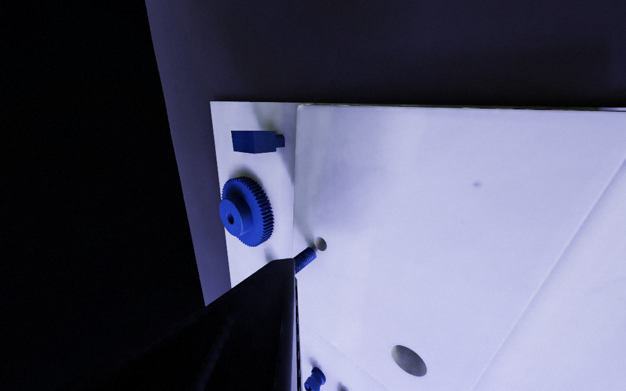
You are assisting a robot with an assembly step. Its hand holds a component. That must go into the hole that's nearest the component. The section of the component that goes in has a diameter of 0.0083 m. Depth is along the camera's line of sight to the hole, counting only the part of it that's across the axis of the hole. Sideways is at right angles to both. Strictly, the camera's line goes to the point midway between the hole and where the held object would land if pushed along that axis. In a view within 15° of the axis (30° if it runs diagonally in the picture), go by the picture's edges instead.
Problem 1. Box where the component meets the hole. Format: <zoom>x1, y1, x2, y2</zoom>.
<zoom>250, 170, 350, 270</zoom>
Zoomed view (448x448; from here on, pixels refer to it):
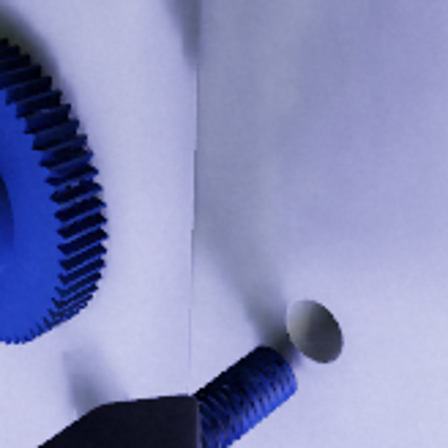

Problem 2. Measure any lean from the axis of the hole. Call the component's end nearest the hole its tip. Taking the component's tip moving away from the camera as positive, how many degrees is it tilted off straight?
-12°

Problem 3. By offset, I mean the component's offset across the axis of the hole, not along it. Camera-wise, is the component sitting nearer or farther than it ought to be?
farther

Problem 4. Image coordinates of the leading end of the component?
(275, 370)

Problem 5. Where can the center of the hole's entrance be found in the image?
(313, 331)

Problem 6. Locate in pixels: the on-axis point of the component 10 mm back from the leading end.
(221, 413)

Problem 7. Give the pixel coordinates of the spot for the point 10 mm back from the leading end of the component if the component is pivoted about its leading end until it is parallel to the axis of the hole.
(228, 408)

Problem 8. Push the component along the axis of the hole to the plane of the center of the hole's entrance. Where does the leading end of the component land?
(287, 360)
